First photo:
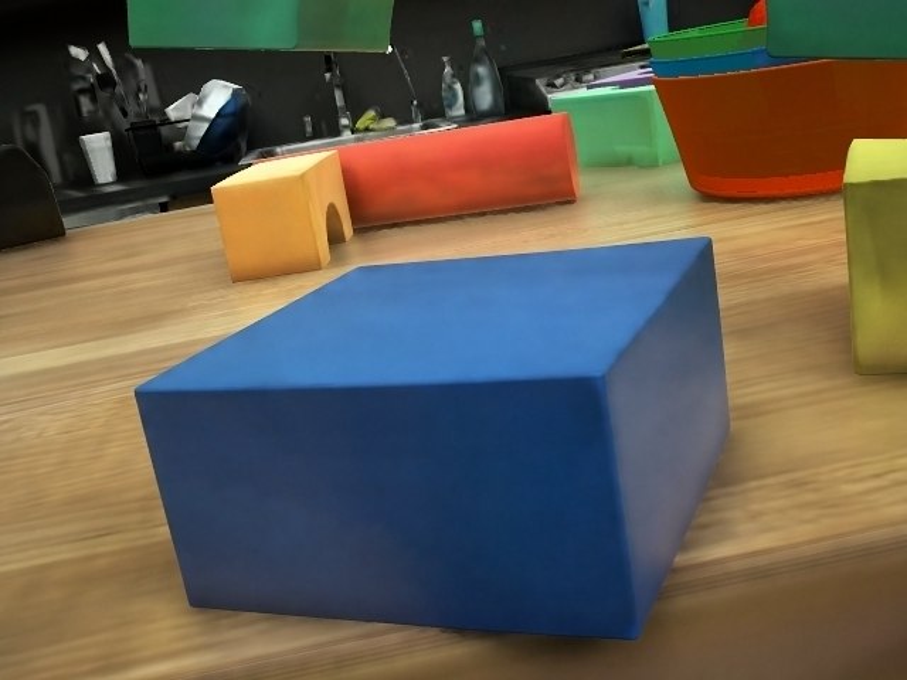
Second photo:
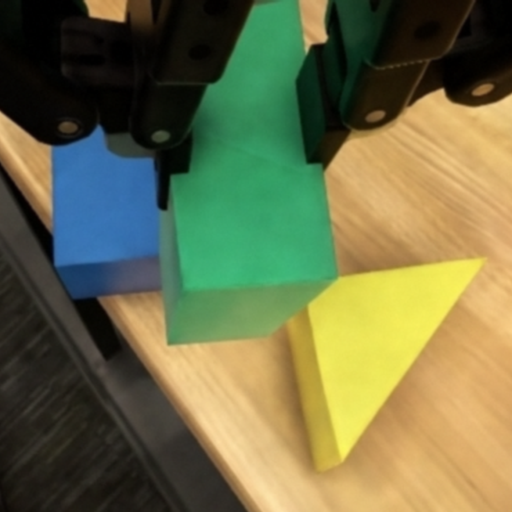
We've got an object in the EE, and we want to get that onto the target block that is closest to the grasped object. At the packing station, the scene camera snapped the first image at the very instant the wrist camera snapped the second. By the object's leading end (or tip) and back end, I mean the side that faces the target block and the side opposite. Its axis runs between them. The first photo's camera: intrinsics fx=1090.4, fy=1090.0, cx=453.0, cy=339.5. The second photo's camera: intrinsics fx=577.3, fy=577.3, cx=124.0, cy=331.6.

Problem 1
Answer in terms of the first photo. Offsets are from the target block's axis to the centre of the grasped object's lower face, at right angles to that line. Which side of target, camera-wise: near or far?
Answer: Far.

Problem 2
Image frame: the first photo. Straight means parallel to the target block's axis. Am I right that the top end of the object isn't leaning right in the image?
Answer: No

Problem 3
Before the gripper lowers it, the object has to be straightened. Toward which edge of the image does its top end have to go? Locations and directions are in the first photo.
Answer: Left

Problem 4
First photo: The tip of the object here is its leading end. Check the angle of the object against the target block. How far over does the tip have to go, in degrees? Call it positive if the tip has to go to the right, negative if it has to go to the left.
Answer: +10.4°

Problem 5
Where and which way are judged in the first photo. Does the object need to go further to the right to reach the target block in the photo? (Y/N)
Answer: N

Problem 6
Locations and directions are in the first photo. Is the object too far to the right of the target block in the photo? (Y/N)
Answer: Y

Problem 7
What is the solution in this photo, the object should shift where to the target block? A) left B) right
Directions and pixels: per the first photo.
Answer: A
